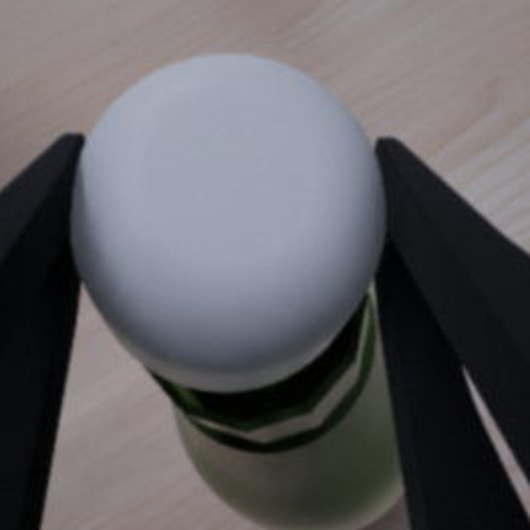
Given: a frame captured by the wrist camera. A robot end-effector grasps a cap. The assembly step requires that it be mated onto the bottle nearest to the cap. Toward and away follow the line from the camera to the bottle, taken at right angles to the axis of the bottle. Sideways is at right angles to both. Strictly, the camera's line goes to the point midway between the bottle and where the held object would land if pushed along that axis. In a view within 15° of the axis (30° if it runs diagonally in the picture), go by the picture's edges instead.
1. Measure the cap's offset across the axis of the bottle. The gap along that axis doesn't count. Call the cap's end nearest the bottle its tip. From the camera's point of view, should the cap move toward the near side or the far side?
Toward the near side.
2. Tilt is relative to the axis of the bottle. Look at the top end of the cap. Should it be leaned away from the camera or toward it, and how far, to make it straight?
Away from the camera, 5 degrees
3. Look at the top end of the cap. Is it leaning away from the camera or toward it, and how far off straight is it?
Toward the camera, 5 degrees
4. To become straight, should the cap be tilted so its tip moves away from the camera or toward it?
It should be tilted so its tip moves toward the camera.
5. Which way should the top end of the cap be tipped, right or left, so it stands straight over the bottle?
It should be tipped left.
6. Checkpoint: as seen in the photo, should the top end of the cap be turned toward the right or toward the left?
left
